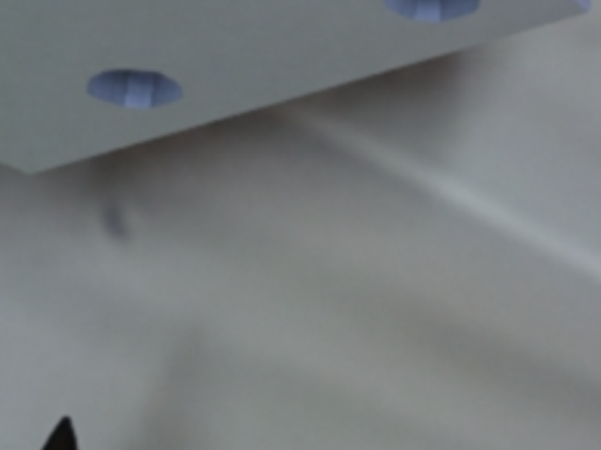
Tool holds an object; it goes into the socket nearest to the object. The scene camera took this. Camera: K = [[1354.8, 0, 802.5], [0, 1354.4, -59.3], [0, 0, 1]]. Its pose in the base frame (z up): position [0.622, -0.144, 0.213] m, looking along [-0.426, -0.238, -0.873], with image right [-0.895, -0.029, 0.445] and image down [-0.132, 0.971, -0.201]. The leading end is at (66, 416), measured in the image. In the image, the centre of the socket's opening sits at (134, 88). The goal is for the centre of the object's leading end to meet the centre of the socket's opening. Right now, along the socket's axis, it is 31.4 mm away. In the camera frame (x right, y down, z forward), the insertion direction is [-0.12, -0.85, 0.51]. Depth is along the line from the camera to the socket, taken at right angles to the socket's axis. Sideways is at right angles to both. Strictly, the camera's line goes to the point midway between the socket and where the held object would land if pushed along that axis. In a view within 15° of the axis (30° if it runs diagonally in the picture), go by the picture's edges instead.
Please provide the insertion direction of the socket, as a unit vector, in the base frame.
[0.00, -0.94, -0.33]

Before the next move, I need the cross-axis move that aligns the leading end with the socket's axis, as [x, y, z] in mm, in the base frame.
[-1.5, 0.9, -2.6]

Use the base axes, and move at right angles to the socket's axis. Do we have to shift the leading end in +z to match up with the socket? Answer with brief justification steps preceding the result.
Move right ≈ 1.5 mm, along [-1.00, 0.00, -0.01]
Move away from the camera ≈ 2.7 mm, along [0.01, 0.33, -0.94]
z: 1.5 × -0.01 + 2.7 × -0.94 = -2.6 mm
Answer: No

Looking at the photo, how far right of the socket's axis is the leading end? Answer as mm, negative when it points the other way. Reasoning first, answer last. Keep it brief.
Leading end at (66, 416), socket at (134, 88)
Gap along the axis ≈ 31.4 mm
Pushed straight in, it lands at (119, 75)
Its miss has a component of 17.1 px left
Scale that way ≈ 11.62 px/mm
Offset = 17.1 / 11.62 = 1.5 mm
Answer: -1.5

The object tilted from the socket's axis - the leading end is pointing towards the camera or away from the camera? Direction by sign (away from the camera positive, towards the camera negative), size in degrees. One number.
1

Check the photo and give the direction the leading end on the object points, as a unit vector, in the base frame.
[-0.04, -0.94, -0.34]

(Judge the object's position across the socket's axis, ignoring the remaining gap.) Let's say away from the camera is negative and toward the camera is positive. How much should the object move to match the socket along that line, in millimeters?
-2.7 mm

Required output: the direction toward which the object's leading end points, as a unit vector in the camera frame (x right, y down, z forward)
[-0.09, -0.84, 0.54]

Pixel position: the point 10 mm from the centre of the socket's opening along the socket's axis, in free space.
(120, 186)

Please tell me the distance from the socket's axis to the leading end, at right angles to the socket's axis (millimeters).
3.1 mm
